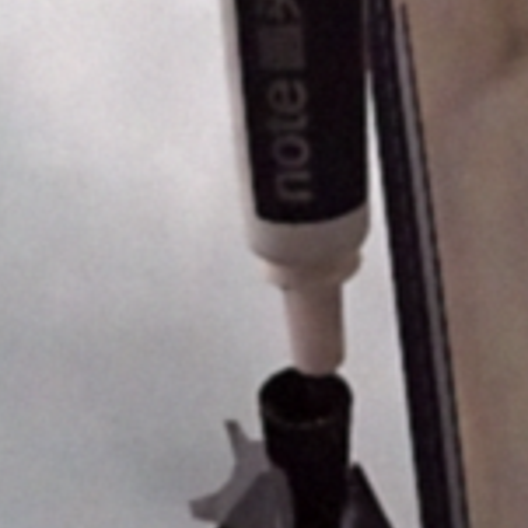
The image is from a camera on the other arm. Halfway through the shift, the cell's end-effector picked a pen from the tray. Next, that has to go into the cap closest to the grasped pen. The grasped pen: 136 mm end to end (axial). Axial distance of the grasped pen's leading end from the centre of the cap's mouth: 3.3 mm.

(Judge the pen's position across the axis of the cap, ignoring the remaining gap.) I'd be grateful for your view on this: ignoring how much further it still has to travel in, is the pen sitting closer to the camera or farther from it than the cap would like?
closer

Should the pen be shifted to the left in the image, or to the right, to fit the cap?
It should be shifted to the left.

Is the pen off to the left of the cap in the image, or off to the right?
It's off to the right.

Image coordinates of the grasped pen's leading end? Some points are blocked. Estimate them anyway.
(322, 399)

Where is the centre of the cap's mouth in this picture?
(305, 395)

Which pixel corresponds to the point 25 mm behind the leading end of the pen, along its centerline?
(308, 245)

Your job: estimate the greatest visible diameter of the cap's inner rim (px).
78

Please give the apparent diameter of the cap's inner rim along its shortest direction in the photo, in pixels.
53

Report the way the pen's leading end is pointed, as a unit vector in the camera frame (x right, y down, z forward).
[0.00, 0.85, 0.53]

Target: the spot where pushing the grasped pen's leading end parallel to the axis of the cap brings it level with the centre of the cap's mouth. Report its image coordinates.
(322, 416)
